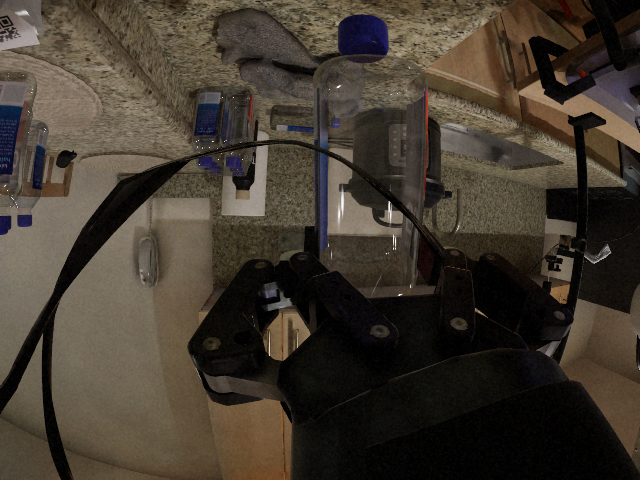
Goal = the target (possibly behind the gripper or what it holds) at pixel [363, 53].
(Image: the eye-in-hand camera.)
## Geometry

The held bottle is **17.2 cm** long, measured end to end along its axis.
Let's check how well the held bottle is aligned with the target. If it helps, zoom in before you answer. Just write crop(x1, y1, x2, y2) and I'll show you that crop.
crop(190, 0, 460, 270)
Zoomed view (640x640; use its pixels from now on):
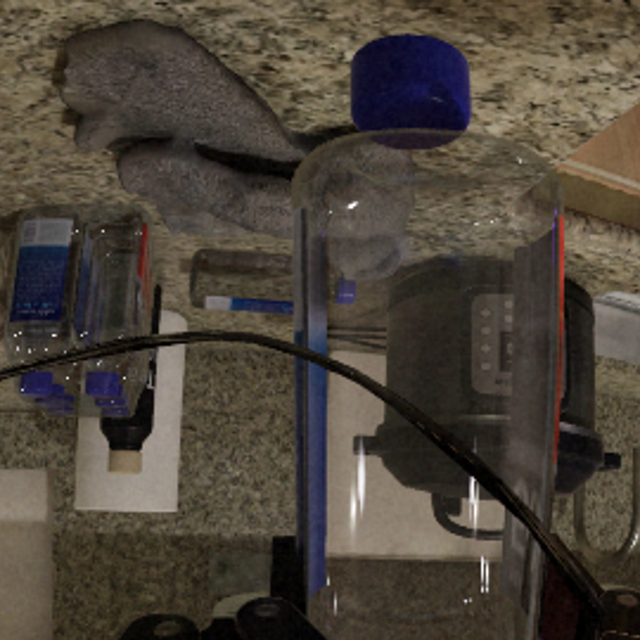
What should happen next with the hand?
Swing the held bottle's back end 14 deg to the near side, pivoting on its leading end. Move the held bottle 3 mm left and 3 mm to the far side. Then push it straight on.
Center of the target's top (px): [411, 127]
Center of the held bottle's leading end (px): [424, 158]
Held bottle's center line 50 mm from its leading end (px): [425, 355]
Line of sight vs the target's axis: 56 deg
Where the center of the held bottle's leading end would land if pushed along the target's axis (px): [423, 120]
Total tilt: 14 deg
